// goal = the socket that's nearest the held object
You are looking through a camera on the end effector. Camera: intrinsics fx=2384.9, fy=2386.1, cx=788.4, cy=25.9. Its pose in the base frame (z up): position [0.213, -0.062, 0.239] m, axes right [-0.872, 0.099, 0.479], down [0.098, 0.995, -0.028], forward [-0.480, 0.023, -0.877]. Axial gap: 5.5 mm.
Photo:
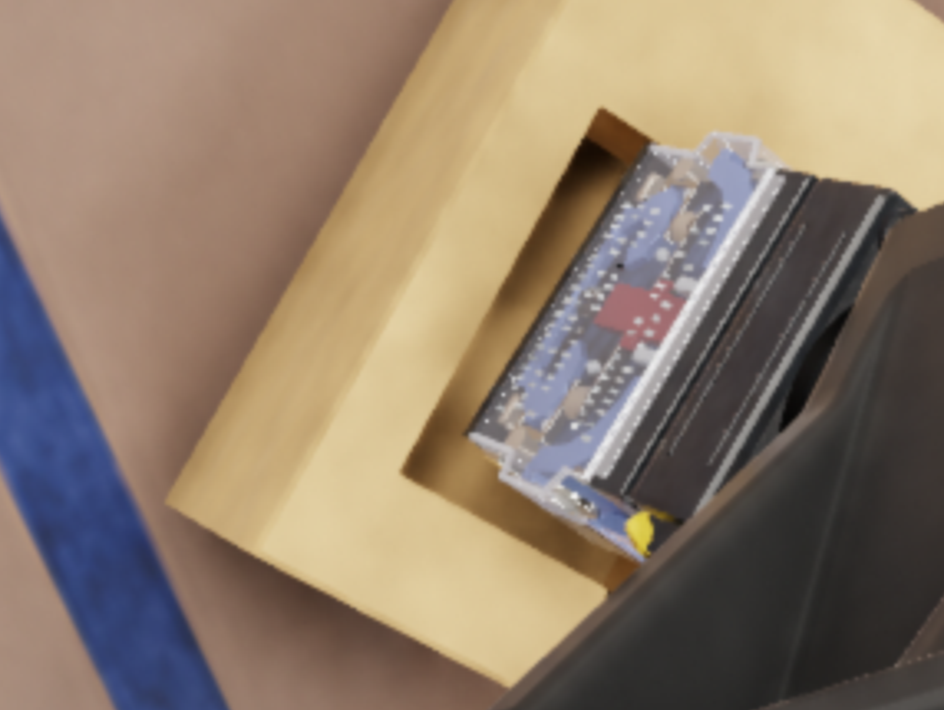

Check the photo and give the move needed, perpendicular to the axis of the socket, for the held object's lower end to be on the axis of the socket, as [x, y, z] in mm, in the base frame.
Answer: [0.3, 0.4, 0.0]
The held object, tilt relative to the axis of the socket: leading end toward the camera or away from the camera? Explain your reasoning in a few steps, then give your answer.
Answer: If it were straight, the held object would be seen about 26° from end-on
It's seen about 33° from end-on
Its rear end leans 33 - 26 = 7° away from the camera, so its leading end points toward the camera
So: toward
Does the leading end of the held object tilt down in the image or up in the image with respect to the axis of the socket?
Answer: up
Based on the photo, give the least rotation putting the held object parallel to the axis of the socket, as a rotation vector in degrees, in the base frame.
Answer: [4, 5, 0]
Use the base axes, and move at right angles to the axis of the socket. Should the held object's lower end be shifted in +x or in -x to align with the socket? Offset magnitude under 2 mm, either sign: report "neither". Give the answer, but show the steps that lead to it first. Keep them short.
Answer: Move down in the image ≈ 0.5 mm, along [0.36, 0.93, 0.00]
Move away from the camera ≈ -0.1 mm, along [-0.93, 0.36, 0.00]
x: 0.5 × 0.36 + -0.1 × -0.93 = 0.3 mm
So: neither
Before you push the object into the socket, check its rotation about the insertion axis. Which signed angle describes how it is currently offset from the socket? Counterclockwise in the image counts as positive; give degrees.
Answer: -4°
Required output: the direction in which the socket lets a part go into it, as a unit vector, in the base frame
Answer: [0.00, 0.00, -1.00]
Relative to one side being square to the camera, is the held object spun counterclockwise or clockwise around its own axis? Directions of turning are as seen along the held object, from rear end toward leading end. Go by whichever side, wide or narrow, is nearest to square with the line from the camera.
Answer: clockwise
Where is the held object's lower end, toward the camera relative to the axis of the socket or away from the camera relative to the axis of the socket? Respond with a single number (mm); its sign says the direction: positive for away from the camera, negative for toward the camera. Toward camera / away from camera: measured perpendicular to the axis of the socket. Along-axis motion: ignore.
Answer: +0.1
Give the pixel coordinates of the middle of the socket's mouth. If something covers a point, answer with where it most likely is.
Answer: (632, 364)
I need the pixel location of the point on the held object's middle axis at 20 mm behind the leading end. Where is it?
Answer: (780, 401)
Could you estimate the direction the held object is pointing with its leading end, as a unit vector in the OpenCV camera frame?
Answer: [-0.56, -0.04, 0.82]
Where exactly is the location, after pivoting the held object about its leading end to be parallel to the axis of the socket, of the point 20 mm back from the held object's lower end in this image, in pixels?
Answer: (760, 387)
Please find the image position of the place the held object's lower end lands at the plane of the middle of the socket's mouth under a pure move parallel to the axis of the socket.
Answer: (635, 359)
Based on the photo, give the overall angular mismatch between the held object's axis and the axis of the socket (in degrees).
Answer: 7°
